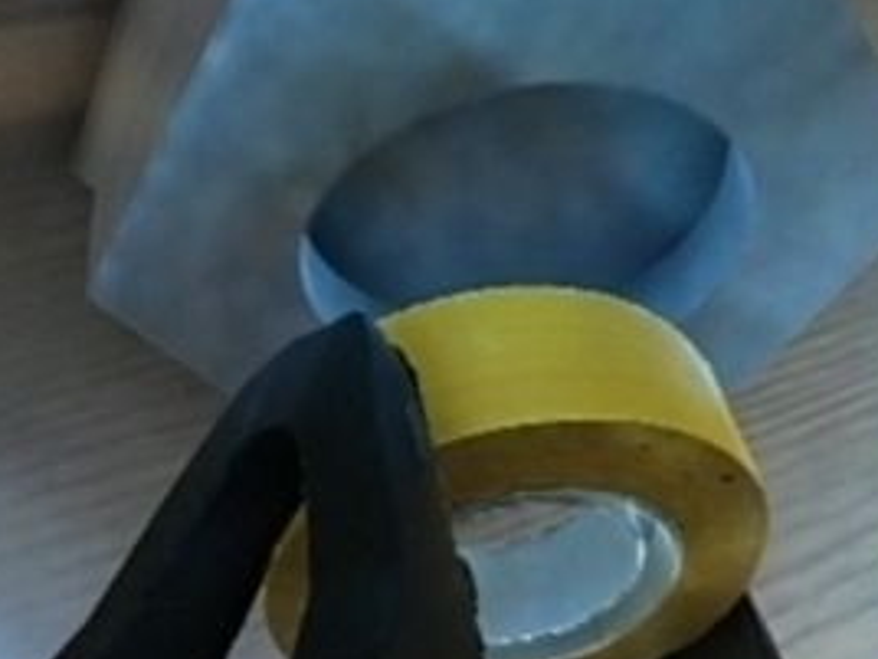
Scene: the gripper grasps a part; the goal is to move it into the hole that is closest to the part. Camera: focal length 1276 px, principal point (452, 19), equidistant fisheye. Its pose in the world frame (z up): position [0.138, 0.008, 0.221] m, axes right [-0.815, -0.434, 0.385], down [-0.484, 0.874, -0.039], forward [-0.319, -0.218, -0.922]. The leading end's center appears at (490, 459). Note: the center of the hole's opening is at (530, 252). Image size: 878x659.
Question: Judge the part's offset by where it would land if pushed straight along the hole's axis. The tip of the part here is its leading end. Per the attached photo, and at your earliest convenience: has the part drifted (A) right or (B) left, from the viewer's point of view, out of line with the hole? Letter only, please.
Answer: B
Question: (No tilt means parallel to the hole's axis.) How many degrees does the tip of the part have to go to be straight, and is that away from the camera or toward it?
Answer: 9°, toward the camera
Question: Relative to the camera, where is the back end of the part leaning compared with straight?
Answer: Toward the camera
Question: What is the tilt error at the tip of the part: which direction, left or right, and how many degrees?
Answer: Left, 4°
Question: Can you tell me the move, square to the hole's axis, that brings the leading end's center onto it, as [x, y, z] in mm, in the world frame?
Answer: [-7.3, -5.4, 3.3]
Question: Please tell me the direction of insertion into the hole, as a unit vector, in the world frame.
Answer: [0.17, -0.67, -0.72]
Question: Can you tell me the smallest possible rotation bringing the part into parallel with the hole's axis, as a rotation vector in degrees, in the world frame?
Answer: [-9, -4, 1]
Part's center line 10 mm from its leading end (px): (507, 526)
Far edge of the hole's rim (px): (550, 376)
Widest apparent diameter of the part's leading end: 468 px
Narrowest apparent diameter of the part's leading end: 299 px
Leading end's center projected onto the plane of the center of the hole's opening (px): (457, 263)
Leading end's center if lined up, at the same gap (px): (573, 446)
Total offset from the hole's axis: 9.7 mm
